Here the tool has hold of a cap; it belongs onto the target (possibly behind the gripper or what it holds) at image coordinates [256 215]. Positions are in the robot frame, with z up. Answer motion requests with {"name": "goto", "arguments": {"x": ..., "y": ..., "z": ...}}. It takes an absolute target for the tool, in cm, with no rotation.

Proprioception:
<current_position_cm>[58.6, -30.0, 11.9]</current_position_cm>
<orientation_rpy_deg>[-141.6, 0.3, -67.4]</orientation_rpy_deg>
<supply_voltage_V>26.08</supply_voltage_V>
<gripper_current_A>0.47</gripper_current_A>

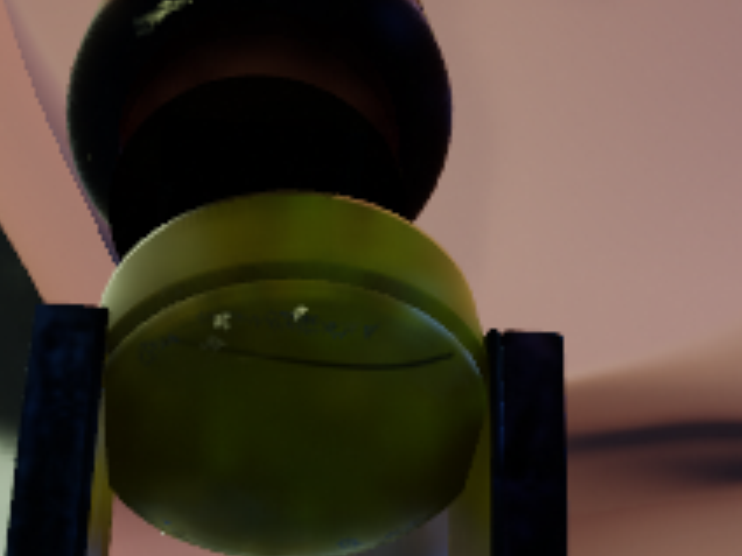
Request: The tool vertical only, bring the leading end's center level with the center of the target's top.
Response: {"name": "goto", "arguments": {"x": 58.6, "y": -30.0, "z": 11.1}}
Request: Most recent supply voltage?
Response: 26.08 V
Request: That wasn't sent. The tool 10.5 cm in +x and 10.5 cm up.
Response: {"name": "goto", "arguments": {"x": 69.1, "y": -30.0, "z": 22.4}}
